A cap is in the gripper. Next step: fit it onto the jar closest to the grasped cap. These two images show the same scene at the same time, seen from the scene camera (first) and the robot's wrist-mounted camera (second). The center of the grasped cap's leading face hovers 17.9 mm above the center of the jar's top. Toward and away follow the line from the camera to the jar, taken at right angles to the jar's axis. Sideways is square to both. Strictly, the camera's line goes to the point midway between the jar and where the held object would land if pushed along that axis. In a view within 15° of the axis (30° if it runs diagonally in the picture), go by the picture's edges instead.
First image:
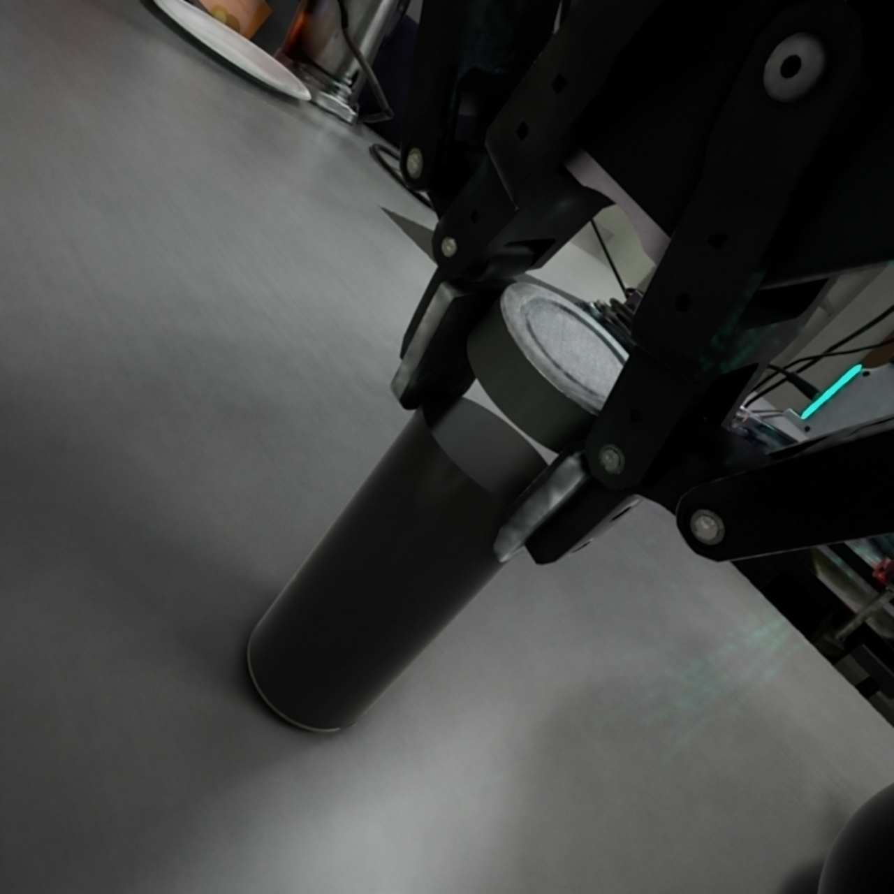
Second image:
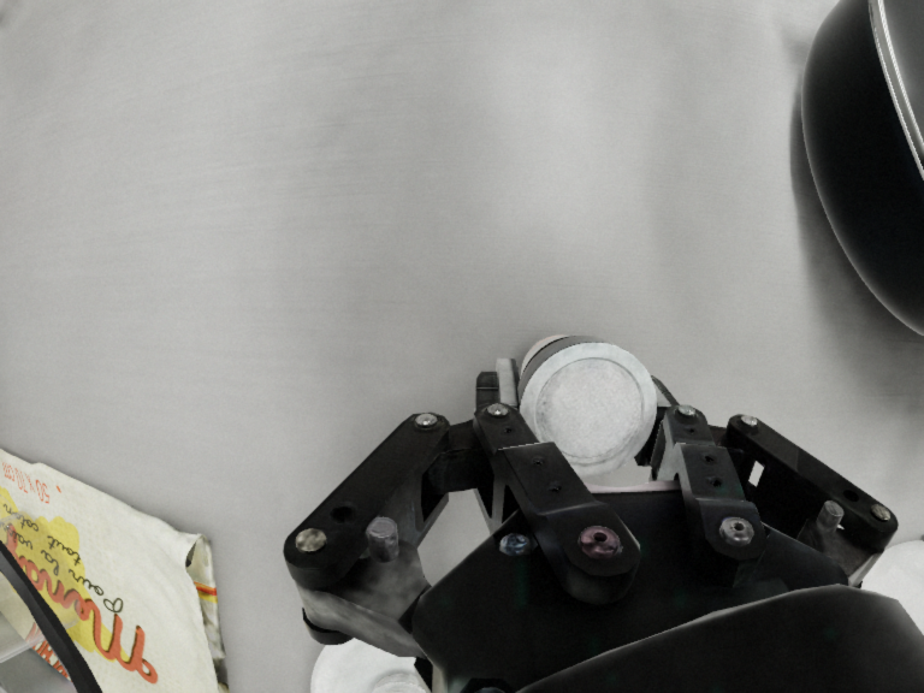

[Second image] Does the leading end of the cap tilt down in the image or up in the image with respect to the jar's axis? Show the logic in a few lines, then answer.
Leading end at x=580, y=401
10 mm back along its center line: x=588, y=411
If it were straight, that would be at x=584, y=406
The difference has a component of 5.1 px down in the image
At about 3.47 px/mm, that's 5.1 / 3.47 = 1.5 mm
Its back end leans asin(1.5 / 10) = 9° that way, so its leading end points up in the image
So: up

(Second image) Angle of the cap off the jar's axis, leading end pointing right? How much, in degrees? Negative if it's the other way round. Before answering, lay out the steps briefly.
Leading end at x=580, y=401
10 mm back along its center line: x=588, y=411
If it were straight, that would be at x=584, y=406
The difference has a component of 4.1 px right
At about 3.45 px/mm, that's 4.1 / 3.45 = 1.2 mm
Its back end leans asin(1.2 / 10) = 7° that way, so its leading end points left
So: -7
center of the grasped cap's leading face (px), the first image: x=542, y=389
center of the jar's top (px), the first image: x=494, y=449
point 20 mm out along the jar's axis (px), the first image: x=549, y=384
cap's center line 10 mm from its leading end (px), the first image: x=572, y=358
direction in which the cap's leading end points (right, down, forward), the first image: [-0.54, 0.62, 0.57]
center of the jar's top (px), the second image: x=576, y=394
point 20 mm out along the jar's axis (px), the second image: x=583, y=403
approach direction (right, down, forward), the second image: [0.14, -0.03, 0.99]
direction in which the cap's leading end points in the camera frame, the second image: [0.02, -0.17, 0.98]
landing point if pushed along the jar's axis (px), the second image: x=575, y=393
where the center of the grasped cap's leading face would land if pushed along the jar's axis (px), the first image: x=494, y=447

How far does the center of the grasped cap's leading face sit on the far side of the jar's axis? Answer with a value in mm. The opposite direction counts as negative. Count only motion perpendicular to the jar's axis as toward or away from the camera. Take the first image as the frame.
0.5

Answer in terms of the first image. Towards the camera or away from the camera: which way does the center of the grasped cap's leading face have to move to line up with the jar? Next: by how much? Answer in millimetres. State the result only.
towards, 0.5 mm
